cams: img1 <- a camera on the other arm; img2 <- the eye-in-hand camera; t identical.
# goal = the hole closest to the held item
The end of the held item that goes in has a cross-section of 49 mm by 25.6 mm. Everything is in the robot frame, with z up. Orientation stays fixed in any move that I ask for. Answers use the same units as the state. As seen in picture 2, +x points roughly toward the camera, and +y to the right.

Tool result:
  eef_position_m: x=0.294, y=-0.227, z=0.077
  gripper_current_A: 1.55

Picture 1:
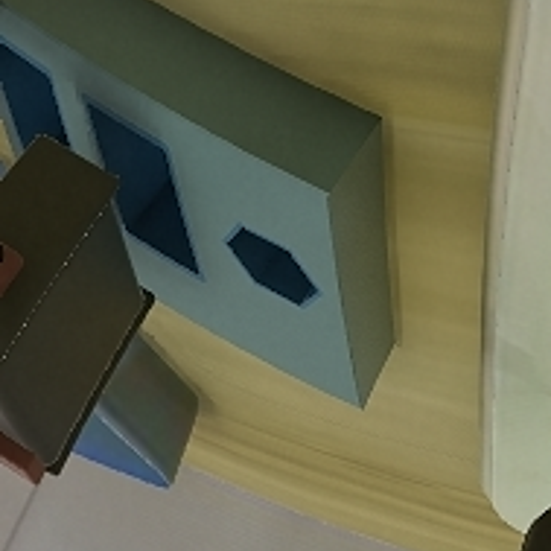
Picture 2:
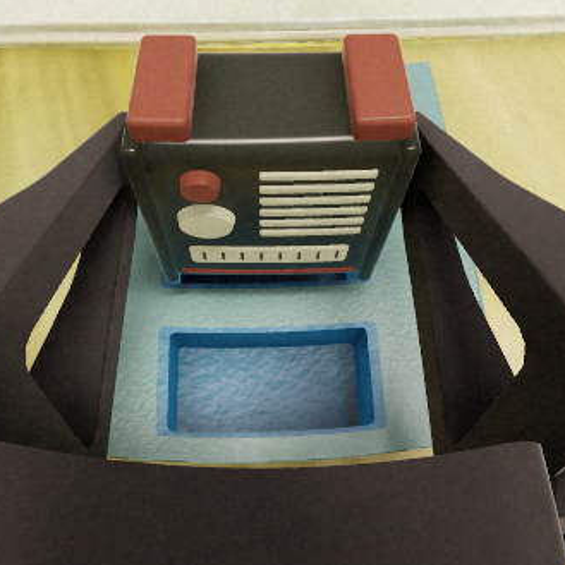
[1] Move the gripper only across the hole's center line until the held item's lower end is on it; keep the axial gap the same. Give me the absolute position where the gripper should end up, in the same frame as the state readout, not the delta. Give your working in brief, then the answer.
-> Now at x=0.294, y=-0.227, z=0.077
Move by x=-0.005, y=-0.001, z=0.000
x: 0.294 - 0.005 = 0.289
y: -0.227 - 0.001 = -0.228
z: 0.077 + 0.000 = 0.077
Answer: x=0.289, y=-0.228, z=0.077
